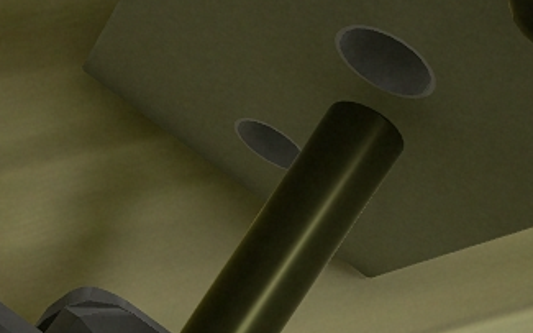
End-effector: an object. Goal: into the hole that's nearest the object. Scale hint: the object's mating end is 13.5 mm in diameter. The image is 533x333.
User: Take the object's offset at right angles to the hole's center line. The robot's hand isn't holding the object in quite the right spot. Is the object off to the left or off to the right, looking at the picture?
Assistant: It's off to the right.
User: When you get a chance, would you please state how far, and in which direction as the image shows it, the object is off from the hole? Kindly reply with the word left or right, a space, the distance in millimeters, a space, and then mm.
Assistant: right 3 mm
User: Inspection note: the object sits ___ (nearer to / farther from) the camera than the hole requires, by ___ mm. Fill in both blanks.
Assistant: Farther from, 9 mm
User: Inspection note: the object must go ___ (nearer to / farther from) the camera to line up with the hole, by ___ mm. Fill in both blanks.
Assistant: Nearer to, 9 mm
